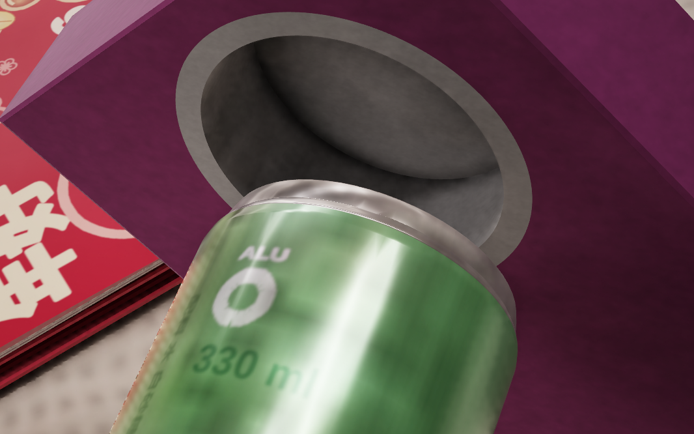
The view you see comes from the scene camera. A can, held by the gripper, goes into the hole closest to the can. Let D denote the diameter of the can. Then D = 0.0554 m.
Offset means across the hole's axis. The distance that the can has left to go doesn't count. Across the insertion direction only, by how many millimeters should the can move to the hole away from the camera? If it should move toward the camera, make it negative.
+4.9 mm
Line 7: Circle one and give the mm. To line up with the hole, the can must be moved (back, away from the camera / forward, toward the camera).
Back, away from the camera, 4.9 mm
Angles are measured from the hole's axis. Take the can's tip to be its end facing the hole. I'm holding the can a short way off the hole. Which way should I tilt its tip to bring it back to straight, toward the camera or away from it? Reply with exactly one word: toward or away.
away
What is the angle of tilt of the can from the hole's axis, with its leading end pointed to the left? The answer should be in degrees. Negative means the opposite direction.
3
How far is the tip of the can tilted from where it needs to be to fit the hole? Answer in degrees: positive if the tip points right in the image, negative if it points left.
-3°
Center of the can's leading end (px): (371,270)
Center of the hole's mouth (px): (347,159)
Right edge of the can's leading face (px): (511,332)
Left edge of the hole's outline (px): (203,88)
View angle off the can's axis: 61°
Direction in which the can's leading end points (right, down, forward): [0.36, -0.78, 0.51]
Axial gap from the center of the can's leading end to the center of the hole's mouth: 23.1 mm
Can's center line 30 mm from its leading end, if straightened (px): (305,412)
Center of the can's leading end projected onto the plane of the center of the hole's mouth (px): (417,173)
